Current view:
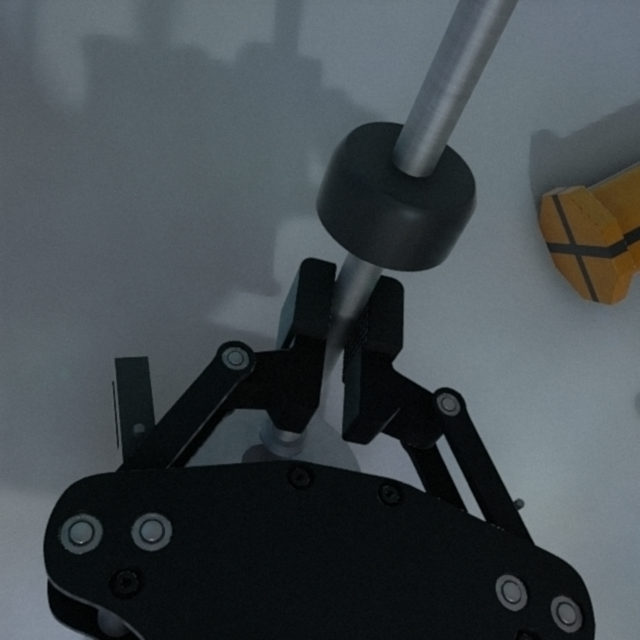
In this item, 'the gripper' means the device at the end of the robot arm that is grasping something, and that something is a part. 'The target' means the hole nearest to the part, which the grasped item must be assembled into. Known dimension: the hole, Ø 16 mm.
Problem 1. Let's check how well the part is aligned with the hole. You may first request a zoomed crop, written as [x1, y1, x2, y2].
[210, 390, 320, 500]
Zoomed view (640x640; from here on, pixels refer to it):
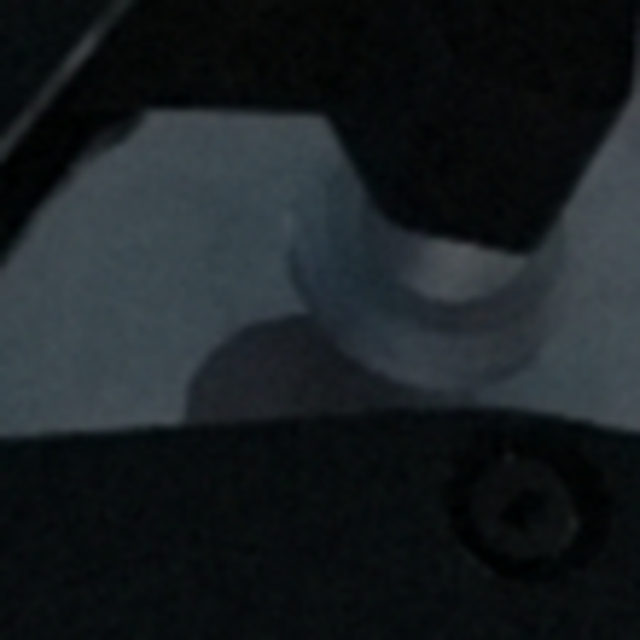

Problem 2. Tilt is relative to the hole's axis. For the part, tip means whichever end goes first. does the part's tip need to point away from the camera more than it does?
no

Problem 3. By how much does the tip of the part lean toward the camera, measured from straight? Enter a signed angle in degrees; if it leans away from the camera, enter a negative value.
-9.5°

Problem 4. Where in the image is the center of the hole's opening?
(344, 442)

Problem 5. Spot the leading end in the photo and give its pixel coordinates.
(424, 270)

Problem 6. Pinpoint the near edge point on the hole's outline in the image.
(293, 562)

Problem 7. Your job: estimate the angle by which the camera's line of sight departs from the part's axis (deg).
34.8°

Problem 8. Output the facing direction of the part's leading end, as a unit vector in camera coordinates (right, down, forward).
[-0.28, 0.64, 0.71]

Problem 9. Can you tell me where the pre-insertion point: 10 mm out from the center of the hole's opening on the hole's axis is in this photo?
(401, 309)

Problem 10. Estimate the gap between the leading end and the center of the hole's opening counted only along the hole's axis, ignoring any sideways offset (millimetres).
12.2 mm

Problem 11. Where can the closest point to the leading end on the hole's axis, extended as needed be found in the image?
(413, 279)

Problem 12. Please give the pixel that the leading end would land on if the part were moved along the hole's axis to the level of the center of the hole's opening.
(354, 433)

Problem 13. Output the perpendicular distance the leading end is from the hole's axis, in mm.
0.8 mm
